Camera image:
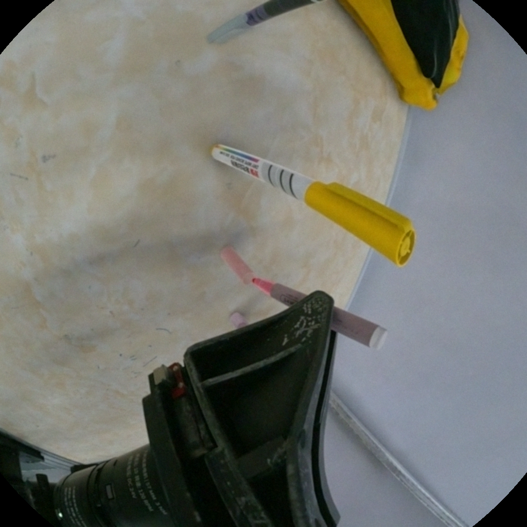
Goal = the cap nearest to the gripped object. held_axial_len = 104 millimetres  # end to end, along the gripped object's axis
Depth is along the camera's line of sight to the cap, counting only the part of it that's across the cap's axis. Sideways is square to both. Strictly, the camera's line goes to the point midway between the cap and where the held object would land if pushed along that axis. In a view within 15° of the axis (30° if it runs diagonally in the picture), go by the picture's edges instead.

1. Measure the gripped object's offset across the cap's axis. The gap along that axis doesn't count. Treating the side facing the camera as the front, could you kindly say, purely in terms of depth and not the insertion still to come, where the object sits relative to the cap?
In front of it
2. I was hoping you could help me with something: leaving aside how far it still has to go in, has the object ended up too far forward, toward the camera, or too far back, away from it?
forward
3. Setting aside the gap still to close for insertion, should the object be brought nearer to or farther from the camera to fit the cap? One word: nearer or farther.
farther
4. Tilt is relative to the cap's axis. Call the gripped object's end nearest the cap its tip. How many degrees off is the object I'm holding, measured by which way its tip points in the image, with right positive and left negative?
-15°
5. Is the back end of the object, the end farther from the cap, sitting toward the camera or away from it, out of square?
Toward the camera
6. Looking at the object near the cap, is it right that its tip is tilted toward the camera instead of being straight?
No
